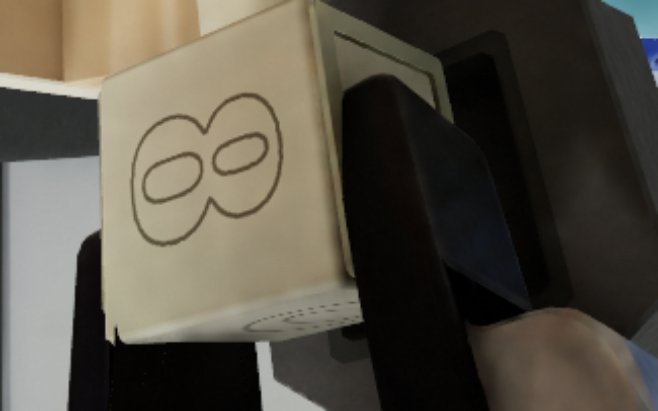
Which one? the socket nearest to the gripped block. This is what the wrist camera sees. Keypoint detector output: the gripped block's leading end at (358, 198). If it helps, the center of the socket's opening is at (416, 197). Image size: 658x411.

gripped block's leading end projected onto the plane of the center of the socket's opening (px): (428, 205)

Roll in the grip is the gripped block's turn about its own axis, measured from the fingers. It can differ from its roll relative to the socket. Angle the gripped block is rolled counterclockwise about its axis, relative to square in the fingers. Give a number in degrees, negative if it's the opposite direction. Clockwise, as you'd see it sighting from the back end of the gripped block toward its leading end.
-9.7

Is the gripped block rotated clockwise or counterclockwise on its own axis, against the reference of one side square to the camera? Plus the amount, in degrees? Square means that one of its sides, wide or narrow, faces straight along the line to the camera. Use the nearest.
24.6 deg counterclockwise

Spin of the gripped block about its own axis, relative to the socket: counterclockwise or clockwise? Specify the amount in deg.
0.3 deg clockwise
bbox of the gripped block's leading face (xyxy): [249, 54, 496, 343]
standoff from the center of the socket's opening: 1.53 cm

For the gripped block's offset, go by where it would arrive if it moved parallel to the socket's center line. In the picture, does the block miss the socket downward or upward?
It misses downward in the picture.

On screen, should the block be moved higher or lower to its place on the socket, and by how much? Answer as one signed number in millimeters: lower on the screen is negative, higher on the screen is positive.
+0.9 mm

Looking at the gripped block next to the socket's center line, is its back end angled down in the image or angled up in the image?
up

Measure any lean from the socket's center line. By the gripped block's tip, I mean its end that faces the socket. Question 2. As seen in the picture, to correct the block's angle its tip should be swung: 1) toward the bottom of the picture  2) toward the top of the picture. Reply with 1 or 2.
2
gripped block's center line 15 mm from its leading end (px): (290, 183)

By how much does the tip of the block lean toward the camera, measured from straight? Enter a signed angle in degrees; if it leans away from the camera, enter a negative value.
-7.2°

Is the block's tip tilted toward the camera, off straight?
No.
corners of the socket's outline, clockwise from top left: (308, 125), (490, 48), (555, 291), (343, 344)

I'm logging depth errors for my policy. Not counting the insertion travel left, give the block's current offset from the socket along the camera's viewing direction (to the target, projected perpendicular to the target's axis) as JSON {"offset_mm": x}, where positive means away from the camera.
{"offset_mm": -2.1}

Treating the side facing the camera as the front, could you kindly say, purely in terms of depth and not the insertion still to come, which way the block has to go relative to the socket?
Toward the back
